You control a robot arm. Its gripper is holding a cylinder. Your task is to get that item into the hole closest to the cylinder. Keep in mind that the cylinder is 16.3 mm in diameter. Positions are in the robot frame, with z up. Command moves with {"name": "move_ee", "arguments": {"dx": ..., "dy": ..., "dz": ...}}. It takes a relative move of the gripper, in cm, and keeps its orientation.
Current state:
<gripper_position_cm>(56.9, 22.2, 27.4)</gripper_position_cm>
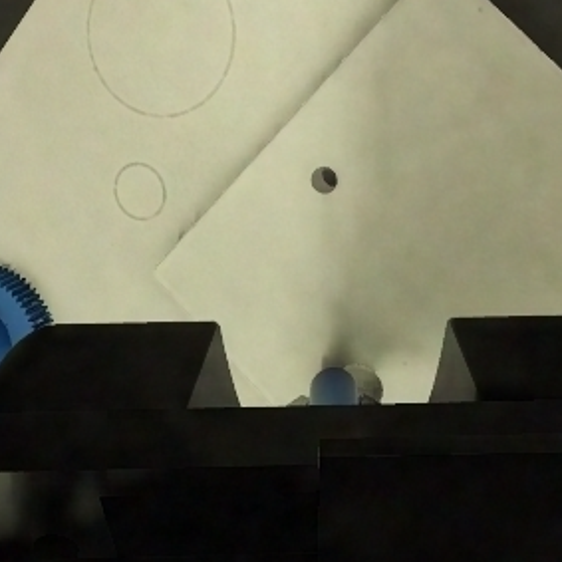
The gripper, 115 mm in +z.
{"name": "move_ee", "arguments": {"dx": 0.0, "dy": 0.0, "dz": 11.5}}
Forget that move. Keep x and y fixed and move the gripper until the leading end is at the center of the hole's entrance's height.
{"name": "move_ee", "arguments": {"dx": 0.0, "dy": 0.0, "dz": -0.4}}
